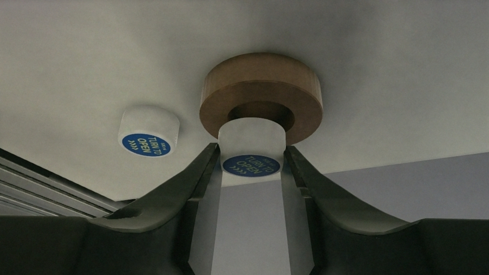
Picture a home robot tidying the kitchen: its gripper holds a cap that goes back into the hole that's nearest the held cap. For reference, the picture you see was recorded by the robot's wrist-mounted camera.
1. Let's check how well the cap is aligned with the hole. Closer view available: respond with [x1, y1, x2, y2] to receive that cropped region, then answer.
[180, 20, 340, 180]
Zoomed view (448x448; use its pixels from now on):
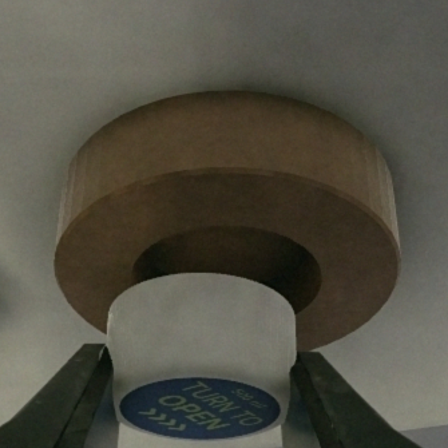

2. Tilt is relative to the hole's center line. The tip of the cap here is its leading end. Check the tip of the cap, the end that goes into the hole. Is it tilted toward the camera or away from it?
Toward the camera

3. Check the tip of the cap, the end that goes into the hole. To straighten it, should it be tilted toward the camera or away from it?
Away from it

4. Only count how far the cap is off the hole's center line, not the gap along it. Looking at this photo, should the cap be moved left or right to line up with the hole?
It should be moved right.

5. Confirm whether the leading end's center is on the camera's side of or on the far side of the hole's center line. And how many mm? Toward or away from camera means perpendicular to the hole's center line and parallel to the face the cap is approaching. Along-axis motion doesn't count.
Far side, 2.2 mm
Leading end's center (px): x=201, y=320
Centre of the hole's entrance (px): x=225, y=283
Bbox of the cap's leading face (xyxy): [108, 272, 295, 360]
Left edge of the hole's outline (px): x=130, y=282
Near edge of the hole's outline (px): x=227, y=225
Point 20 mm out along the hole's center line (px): x=225, y=392
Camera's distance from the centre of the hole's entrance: 14.8 cm
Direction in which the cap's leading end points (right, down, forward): [0.03, -0.89, 0.46]
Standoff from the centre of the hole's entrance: 5.8 mm
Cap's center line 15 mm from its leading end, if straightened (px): x=199, y=403
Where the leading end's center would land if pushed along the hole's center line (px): x=201, y=290
